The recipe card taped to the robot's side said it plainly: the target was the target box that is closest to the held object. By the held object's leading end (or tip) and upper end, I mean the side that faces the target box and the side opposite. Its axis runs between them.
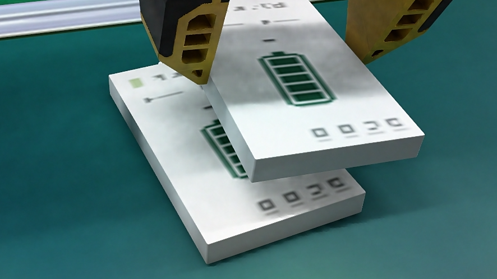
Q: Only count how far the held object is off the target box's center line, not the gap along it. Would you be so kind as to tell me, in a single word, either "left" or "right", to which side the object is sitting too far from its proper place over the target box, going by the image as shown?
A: right
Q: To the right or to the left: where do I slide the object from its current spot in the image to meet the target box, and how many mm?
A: To the left, 24.8 mm
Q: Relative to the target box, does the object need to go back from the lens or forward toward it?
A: Forward toward the lens, 14.7 mm.
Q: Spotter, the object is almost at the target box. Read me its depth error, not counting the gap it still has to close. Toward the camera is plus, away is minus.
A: -14.7 mm
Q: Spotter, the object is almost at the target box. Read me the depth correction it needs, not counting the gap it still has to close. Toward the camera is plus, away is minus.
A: +14.7 mm
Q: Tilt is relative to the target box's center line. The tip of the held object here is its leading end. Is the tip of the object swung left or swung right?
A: It's swung left.
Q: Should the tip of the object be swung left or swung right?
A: It should be swung right.
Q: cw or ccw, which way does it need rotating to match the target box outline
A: ccw
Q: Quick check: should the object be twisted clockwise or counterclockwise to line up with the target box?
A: counterclockwise
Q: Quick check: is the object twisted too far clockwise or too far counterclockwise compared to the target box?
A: clockwise
